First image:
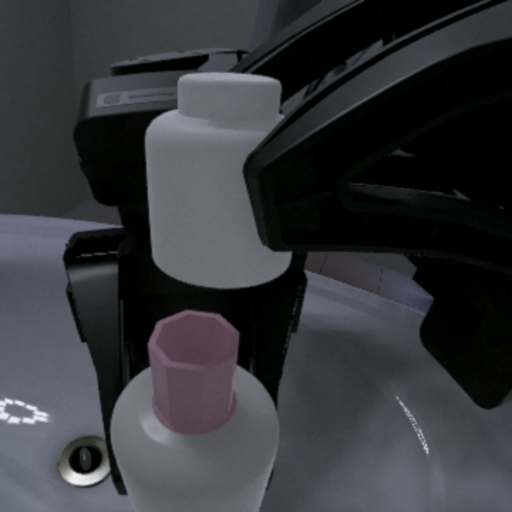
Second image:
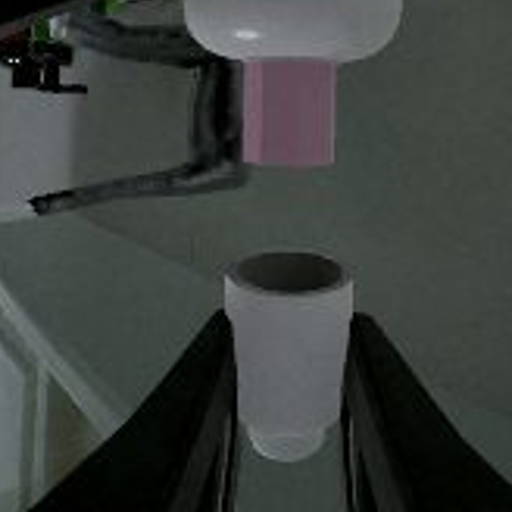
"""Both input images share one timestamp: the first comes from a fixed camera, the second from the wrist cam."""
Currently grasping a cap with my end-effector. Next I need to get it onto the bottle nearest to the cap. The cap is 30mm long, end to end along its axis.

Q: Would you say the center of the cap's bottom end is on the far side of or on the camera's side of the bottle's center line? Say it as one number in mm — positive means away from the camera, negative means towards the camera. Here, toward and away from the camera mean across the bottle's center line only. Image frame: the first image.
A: +1.4
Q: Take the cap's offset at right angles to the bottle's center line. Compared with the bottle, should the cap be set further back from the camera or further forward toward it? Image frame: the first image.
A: Further forward
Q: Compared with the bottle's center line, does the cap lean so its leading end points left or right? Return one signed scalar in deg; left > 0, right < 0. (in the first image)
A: -1
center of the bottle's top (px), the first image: [195, 338]
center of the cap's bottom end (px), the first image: [221, 249]
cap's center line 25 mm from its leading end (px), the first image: [228, 105]
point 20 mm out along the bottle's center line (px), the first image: [195, 250]
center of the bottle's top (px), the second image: [289, 160]
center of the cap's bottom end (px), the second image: [289, 269]
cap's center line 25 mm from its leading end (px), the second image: [287, 408]
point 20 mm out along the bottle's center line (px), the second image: [287, 262]
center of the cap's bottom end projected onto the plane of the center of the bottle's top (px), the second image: [291, 163]
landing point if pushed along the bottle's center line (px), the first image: [216, 334]
